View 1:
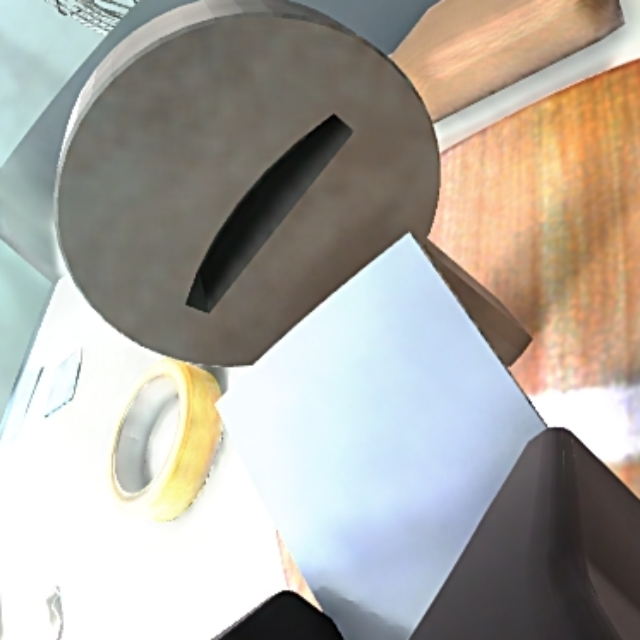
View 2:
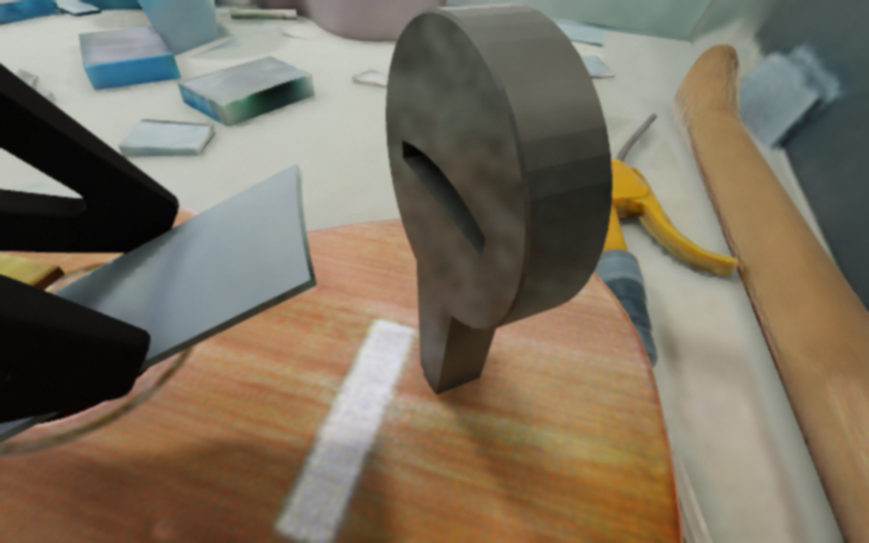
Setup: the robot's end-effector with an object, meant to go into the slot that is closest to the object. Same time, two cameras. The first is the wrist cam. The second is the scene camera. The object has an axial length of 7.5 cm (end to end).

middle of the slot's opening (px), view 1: [257, 215]
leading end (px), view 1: [303, 327]
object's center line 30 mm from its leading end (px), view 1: [439, 553]
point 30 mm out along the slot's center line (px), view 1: [310, 340]
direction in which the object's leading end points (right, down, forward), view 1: [-0.49, -0.71, 0.51]
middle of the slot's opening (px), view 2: [437, 185]
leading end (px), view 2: [303, 213]
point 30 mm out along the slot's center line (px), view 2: [286, 217]
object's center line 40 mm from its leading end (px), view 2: [121, 308]
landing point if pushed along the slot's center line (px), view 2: [436, 185]
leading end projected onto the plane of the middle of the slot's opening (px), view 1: [257, 219]
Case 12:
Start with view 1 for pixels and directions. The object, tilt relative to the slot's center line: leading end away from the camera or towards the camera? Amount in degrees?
towards, 26°
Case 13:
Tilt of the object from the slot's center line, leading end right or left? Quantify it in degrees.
left, 6°
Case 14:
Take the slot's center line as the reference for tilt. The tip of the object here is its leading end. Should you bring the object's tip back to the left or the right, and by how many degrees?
The right, 6°
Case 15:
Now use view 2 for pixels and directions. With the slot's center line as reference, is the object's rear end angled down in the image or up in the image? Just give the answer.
down
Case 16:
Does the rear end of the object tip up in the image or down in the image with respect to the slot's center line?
down
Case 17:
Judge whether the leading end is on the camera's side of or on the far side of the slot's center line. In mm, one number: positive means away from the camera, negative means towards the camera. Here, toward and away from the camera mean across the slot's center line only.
1
